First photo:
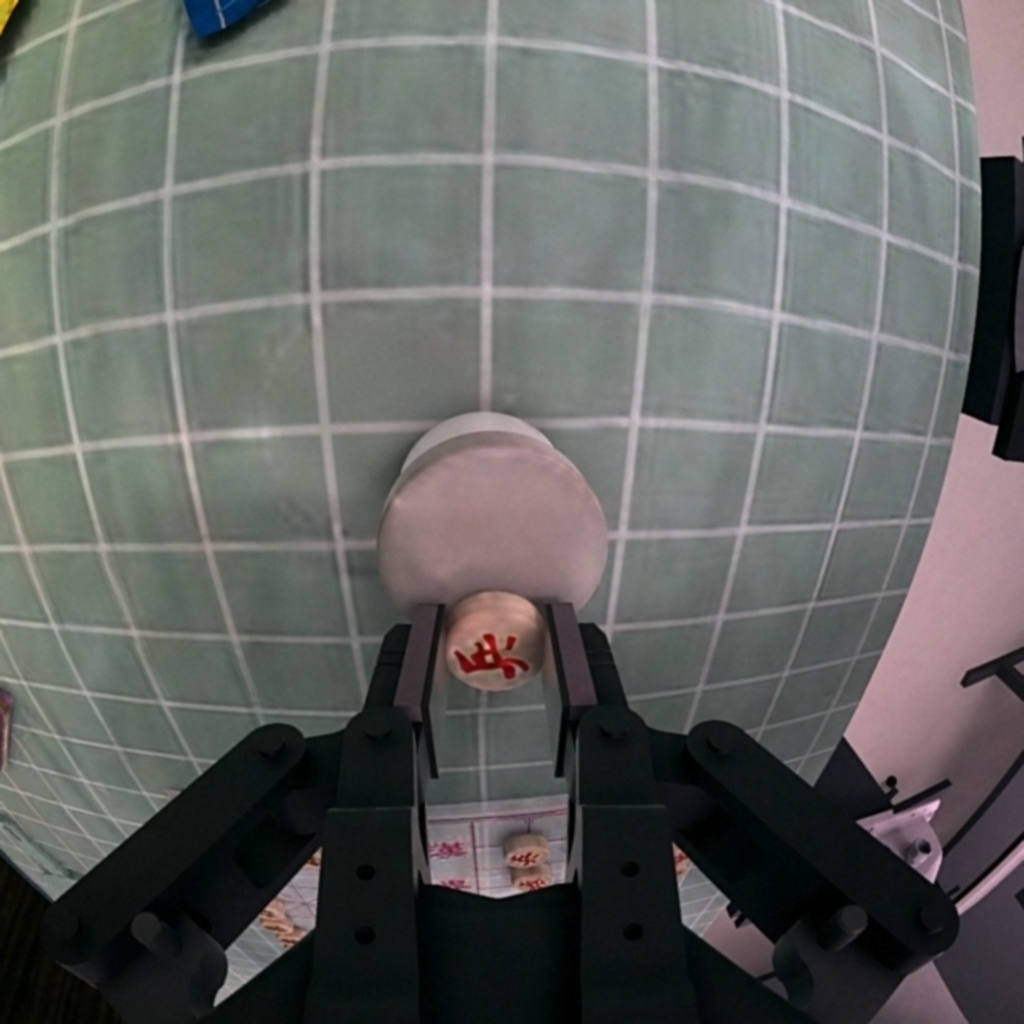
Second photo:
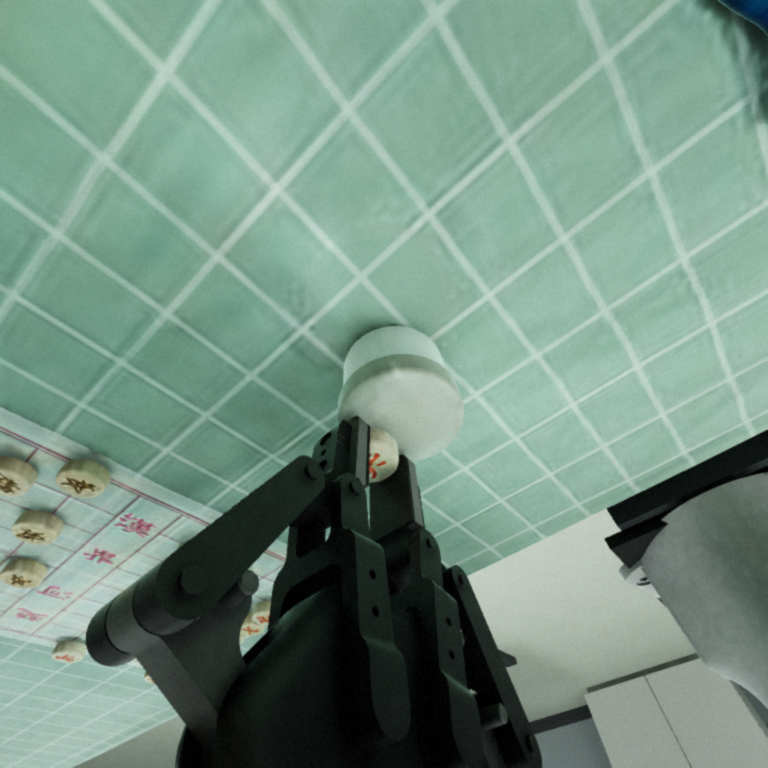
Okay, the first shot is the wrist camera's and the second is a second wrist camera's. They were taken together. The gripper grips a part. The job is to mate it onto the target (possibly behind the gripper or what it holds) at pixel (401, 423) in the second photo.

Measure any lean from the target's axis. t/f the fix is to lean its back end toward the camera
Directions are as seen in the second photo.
false

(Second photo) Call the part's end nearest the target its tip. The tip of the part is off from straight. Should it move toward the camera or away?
toward

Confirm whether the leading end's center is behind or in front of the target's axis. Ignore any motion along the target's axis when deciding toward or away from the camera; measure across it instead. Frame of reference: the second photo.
behind

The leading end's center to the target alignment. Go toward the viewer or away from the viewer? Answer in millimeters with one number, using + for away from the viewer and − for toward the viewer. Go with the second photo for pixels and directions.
-11.3

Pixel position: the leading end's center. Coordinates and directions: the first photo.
x=495, y=630

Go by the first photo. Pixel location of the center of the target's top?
x=494, y=561

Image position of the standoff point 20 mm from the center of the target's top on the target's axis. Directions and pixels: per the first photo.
x=503, y=609

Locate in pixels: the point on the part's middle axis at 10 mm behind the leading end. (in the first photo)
x=495, y=655

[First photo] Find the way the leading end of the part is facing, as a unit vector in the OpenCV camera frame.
[-0.03, -0.42, 0.91]

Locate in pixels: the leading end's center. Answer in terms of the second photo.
x=370, y=447

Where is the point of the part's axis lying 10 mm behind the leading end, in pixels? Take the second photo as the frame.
x=369, y=463

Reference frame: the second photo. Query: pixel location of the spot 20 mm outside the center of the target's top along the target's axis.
x=407, y=456

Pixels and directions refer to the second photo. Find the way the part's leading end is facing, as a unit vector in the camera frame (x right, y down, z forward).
[-0.01, -0.54, 0.84]

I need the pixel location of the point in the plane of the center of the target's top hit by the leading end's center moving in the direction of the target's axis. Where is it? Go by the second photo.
x=369, y=445

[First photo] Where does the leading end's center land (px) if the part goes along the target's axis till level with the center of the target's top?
x=494, y=626

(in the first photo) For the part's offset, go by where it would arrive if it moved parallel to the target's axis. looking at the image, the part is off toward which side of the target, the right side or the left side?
the left side

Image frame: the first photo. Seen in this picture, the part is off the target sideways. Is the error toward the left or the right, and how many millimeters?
Toward the left, 2.6 mm
